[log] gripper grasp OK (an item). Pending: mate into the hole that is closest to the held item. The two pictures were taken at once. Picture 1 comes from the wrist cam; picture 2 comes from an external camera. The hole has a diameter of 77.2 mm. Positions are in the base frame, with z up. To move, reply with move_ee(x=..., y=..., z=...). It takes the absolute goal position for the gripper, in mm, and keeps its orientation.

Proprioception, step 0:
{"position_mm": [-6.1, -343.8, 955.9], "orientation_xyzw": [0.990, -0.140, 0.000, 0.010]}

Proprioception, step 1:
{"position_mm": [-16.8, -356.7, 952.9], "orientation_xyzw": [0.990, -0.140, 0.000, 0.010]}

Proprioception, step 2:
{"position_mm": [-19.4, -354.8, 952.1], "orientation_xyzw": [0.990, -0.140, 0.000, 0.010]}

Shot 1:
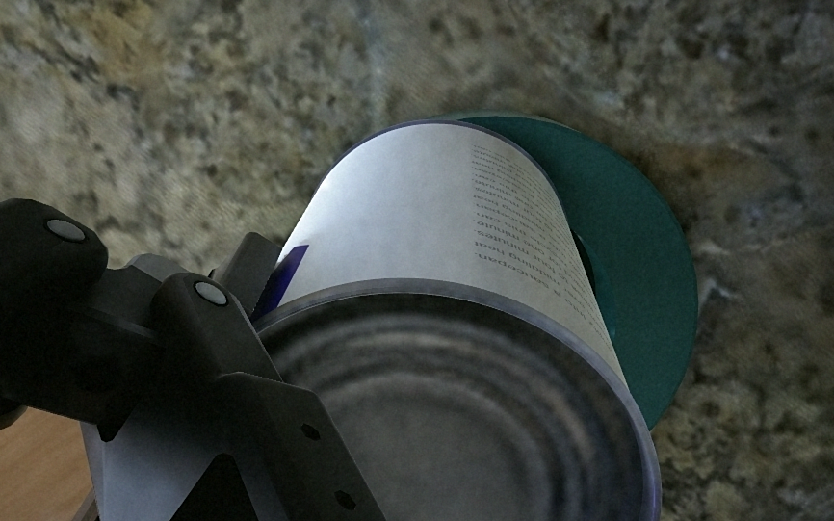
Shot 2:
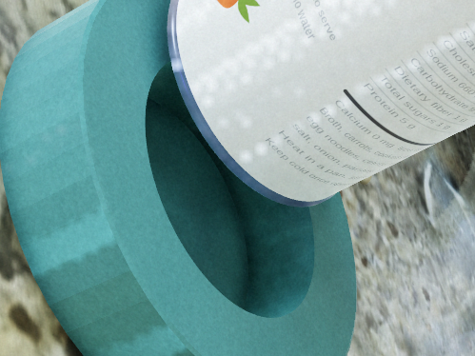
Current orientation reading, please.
[0.990, -0.140, 0.000, 0.010]

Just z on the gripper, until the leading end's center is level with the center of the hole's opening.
move_ee(x=-19.4, y=-354.8, z=942.3)
